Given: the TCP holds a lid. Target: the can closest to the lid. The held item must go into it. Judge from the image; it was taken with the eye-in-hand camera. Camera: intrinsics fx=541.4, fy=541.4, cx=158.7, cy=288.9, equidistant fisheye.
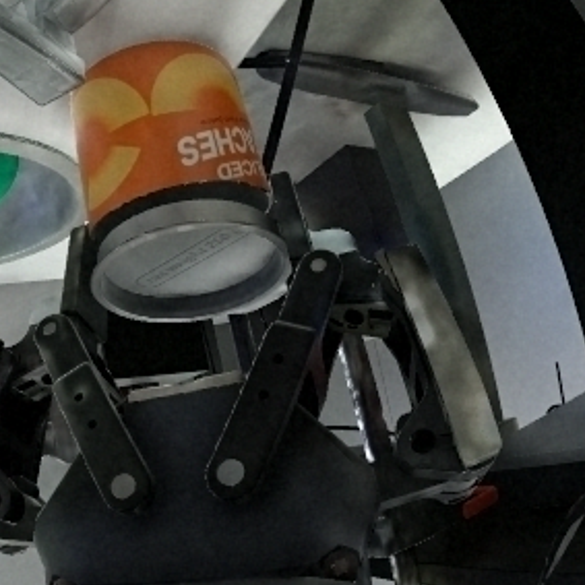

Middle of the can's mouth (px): (182, 222)
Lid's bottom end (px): (189, 254)
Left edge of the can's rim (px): (95, 242)
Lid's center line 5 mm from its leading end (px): (191, 268)
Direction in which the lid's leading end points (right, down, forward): [-0.11, -0.89, 0.45]
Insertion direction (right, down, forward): [-0.19, -0.95, 0.24]
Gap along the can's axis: 13.8 mm
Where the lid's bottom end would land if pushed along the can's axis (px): (181, 216)
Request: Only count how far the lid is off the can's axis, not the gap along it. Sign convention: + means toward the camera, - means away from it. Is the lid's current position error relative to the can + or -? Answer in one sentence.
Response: The error is +.
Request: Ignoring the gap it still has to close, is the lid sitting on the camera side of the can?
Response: Yes
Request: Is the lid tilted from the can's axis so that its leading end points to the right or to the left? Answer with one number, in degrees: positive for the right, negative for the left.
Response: +3.0
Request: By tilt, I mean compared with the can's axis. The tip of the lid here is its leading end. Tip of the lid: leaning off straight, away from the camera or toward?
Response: Away
